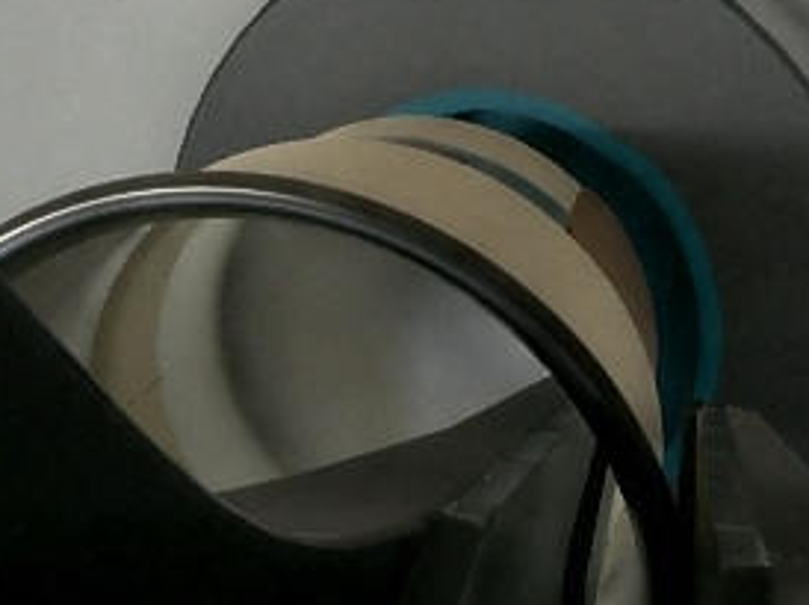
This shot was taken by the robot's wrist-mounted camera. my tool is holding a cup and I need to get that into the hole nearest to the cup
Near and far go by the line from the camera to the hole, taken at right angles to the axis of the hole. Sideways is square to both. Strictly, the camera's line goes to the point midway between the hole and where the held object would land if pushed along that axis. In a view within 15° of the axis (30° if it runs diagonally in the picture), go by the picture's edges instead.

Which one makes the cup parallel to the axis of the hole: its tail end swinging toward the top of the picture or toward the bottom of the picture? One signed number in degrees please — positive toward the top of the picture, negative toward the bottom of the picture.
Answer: +11
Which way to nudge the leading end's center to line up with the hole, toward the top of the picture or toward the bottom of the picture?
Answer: down
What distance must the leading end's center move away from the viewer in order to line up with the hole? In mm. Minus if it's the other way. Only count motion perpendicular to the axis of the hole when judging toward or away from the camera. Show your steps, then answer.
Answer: Leading end at (428, 332), hole at (485, 323)
Gap along the axis ≈ 13.0 mm
Pushed straight in, it lands at (464, 314)
Its miss has a component of 13.5 px away from the viewer
Scale that way ≈ 5.43 px/mm
Offset = 13.5 / 5.43 = 2.5 mm
Answer: -2.5
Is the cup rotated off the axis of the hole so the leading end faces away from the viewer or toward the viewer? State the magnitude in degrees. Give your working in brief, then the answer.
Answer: Leading end at (428, 332)
30 mm back along its center line: (381, 404)
If it were straight, that would be at (324, 385)
The difference has a component of 37.0 px toward the viewer
At about 6.4 px/mm, that's 37.0 / 6.4 = 5.8 mm
Its tail end leans asin(5.8 / 30) = 11° that way, so its leading end points away from the viewer
Answer: away, 11°
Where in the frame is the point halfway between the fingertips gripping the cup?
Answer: (653, 378)
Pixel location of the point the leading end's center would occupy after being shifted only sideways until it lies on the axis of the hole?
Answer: (450, 343)
